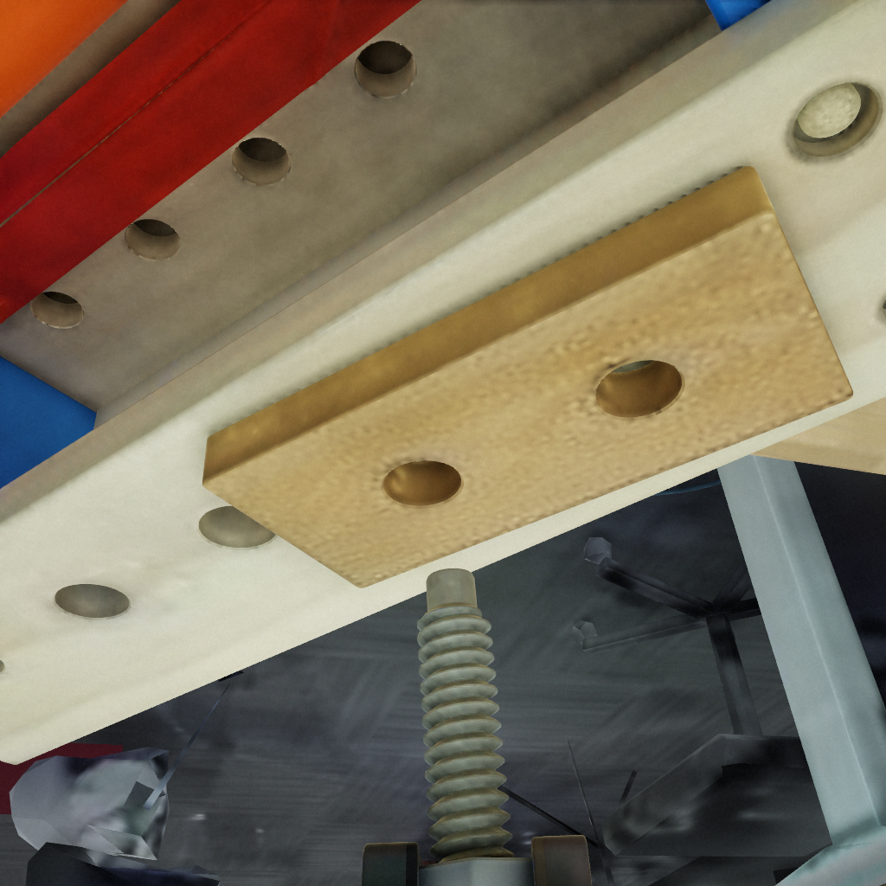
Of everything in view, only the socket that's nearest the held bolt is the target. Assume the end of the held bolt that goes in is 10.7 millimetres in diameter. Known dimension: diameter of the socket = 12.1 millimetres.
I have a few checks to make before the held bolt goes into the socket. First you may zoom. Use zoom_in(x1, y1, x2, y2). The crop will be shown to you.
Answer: zoom_in(220, 426, 680, 886)
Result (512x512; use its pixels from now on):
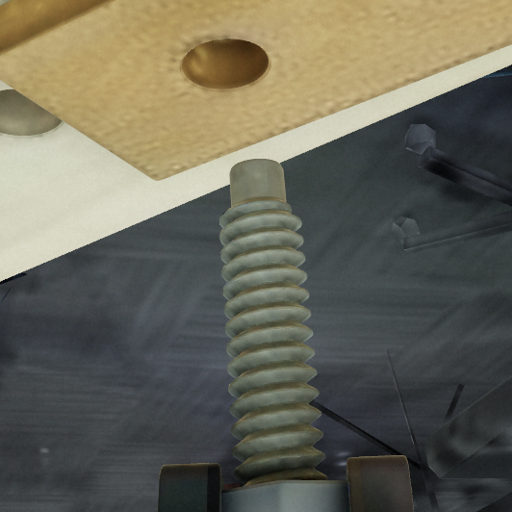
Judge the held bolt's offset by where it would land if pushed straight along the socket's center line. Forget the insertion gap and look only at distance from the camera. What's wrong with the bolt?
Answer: Too far from the camera.
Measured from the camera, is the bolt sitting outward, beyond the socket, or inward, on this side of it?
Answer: Outward
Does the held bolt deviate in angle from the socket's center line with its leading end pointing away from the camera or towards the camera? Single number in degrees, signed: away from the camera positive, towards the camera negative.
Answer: -6
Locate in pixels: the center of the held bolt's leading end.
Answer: (255, 167)
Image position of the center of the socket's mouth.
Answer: (225, 66)
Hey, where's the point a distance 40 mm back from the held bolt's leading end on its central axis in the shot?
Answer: (280, 483)
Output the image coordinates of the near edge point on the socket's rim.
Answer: (223, 40)
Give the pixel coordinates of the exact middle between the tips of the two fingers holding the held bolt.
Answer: (285, 494)
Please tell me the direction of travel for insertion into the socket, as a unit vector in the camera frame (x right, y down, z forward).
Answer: [-0.07, -0.79, 0.61]
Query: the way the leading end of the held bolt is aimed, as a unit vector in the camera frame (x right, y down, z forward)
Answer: [-0.07, -0.85, 0.53]
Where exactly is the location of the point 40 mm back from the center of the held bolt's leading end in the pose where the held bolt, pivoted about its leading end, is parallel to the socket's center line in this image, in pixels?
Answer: (282, 475)
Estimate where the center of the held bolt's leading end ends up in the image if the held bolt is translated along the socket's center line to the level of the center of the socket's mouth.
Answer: (249, 88)
